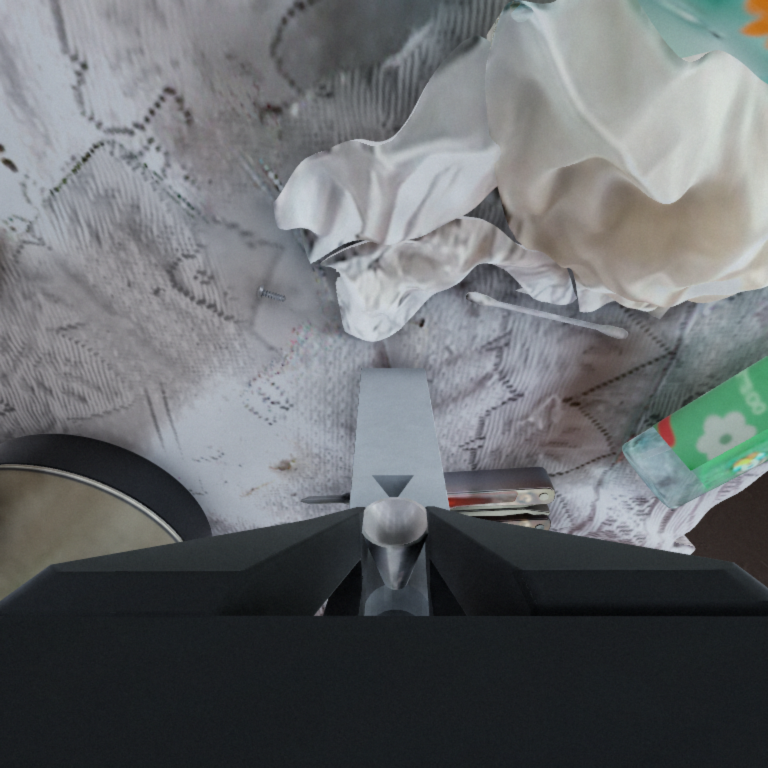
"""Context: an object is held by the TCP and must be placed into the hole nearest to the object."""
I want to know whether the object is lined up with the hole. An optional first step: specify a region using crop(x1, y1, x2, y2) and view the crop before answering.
crop(310, 490, 530, 710)
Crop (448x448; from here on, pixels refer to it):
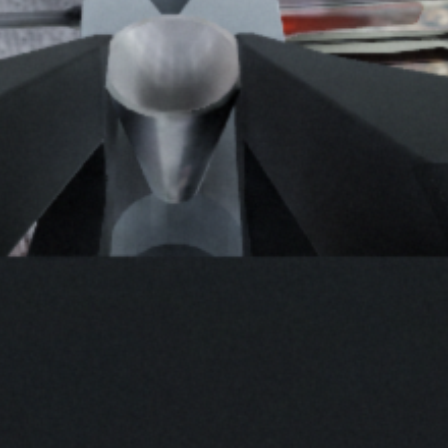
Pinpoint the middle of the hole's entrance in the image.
[177, 252]
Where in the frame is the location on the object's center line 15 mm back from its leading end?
[175, 87]
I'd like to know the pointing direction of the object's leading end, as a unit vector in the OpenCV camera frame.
[0.01, 0.91, 0.43]
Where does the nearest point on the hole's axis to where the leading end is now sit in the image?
[178, 228]
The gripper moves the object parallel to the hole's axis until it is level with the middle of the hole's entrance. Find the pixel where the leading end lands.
[173, 208]
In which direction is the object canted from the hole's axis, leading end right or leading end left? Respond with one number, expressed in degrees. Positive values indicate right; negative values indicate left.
1
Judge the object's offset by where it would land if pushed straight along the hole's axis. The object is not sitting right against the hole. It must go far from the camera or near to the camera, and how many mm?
Near to the camera, by 5.4 mm.
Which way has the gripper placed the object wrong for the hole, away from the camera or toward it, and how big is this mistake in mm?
Away from the camera, 5.4 mm.
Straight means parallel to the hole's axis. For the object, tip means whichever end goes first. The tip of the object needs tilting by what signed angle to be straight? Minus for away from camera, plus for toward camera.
-6°
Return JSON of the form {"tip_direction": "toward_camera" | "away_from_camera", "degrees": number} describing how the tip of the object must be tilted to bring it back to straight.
{"tip_direction": "away_from_camera", "degrees": 6}
